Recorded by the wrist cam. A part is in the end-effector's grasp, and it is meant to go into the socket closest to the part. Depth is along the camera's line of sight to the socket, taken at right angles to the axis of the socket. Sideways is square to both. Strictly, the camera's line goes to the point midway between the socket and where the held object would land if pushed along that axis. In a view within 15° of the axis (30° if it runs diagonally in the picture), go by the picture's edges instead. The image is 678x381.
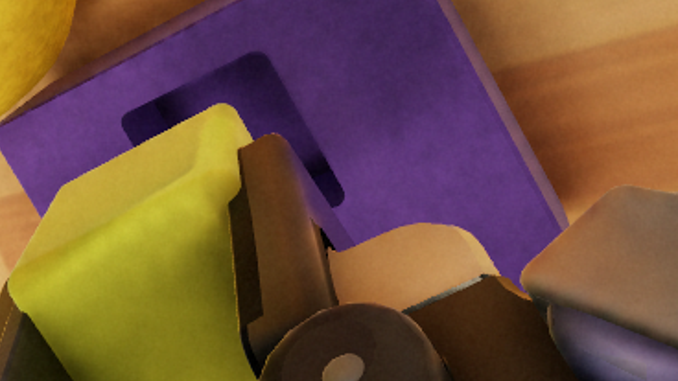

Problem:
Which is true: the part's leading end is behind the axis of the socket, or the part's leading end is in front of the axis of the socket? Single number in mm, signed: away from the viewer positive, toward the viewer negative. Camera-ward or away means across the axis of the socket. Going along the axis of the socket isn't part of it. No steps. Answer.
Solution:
0
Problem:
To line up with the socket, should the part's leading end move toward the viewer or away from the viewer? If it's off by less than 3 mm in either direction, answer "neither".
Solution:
neither
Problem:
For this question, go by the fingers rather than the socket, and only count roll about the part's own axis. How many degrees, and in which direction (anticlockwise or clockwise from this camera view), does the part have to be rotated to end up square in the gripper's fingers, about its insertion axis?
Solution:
2.2°, anticlockwise
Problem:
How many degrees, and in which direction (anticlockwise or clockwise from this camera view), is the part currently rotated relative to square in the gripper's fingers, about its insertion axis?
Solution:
2.2°, clockwise
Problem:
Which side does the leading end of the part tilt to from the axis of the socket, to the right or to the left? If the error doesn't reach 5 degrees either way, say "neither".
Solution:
left
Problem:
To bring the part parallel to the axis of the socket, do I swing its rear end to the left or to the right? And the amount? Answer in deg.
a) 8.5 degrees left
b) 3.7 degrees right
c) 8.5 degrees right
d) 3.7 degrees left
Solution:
a
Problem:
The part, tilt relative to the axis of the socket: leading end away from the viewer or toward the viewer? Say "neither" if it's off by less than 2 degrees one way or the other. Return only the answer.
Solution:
away
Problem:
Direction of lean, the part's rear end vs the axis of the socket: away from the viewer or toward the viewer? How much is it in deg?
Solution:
toward, 9.6 degrees
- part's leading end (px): (190, 225)
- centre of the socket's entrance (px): (228, 158)
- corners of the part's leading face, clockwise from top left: (56, 186), (228, 95), (327, 265), (155, 345)
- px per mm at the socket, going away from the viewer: 5.1
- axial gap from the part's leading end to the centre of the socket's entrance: 25 mm
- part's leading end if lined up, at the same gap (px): (191, 228)
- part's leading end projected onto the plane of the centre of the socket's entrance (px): (227, 155)
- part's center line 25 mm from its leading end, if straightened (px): (134, 330)
